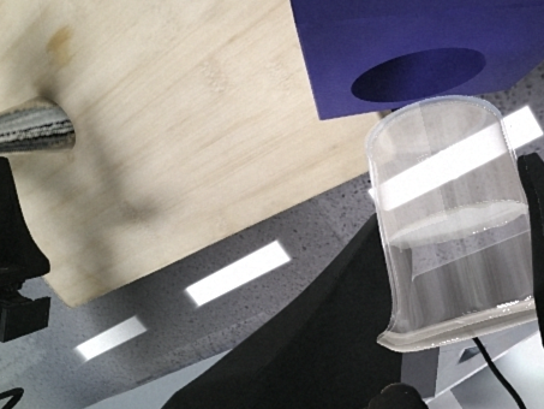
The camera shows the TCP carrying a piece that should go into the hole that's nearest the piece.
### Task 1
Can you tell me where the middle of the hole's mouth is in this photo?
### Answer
(420, 78)
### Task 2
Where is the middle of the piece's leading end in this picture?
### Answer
(432, 125)
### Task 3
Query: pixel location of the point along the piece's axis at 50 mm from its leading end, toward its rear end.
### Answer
(473, 285)
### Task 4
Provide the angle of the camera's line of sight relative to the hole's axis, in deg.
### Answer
72°
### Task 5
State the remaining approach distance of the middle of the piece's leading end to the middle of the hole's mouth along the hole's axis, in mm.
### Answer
17.1 mm
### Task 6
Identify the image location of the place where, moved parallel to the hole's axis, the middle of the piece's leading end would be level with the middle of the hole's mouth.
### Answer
(420, 75)
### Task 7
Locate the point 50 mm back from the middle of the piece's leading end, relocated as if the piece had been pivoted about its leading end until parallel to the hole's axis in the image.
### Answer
(471, 282)
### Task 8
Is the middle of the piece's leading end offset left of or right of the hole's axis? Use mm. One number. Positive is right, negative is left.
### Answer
+0.3
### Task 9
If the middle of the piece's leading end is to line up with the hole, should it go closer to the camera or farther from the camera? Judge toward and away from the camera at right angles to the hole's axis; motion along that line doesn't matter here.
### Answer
farther
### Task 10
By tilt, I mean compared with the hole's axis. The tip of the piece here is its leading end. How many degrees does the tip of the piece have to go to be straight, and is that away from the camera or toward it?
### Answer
14°, toward the camera
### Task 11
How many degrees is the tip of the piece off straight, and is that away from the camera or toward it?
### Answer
14°, away from the camera
